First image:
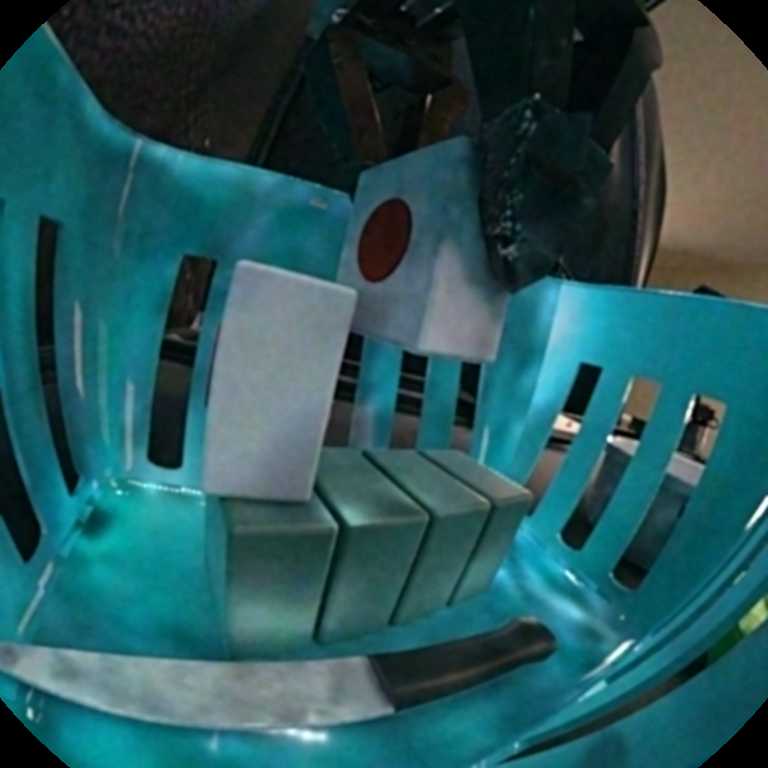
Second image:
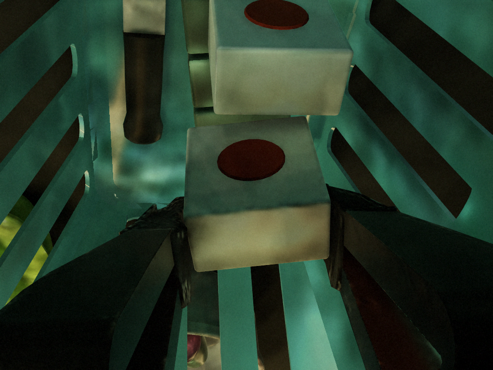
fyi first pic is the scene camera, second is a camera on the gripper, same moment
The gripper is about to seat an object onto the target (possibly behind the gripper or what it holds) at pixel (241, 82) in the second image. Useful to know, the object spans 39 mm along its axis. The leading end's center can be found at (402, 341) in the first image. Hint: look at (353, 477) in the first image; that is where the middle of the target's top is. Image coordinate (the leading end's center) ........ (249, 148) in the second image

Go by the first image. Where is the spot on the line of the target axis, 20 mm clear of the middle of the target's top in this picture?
(374, 394)

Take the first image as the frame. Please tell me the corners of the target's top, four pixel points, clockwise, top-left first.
(289, 443), (355, 446), (433, 514), (349, 525)

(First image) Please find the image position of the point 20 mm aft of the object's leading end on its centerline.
(421, 251)

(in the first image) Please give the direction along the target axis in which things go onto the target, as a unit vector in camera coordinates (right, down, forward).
[-0.25, 0.96, 0.15]

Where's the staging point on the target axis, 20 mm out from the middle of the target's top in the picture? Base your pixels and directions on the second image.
(247, 115)

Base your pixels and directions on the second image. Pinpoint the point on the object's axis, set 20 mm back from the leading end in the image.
(254, 190)

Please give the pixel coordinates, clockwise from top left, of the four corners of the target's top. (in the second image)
(187, 60), (294, 52), (292, 102), (192, 109)

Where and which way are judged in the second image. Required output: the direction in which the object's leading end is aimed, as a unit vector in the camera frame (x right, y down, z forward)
[-0.06, -0.63, 0.78]

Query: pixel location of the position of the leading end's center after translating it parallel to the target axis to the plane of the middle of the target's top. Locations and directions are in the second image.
(239, 90)

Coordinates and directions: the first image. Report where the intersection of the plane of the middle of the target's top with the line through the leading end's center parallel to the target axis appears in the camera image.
(366, 478)

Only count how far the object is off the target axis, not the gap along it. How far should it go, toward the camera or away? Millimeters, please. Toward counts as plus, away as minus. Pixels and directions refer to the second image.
+3.1 mm

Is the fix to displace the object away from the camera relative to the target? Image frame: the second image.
No

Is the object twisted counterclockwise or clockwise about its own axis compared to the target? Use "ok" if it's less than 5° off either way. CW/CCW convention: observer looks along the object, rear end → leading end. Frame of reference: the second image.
ok

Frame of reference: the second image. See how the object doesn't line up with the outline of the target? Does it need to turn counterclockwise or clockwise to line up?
clockwise

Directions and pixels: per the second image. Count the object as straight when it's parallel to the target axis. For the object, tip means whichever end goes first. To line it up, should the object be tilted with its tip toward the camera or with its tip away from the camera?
Tilt it 4° with its tip toward the camera.

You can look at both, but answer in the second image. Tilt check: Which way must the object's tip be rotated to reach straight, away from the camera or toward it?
The tip must be rotated 4° toward the camera.

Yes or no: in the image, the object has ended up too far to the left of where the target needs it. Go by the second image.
Yes

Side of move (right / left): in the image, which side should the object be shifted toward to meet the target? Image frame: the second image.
Right

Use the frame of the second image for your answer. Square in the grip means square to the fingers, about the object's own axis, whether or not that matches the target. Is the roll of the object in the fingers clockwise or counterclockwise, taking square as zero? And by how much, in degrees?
counterclockwise, 2°
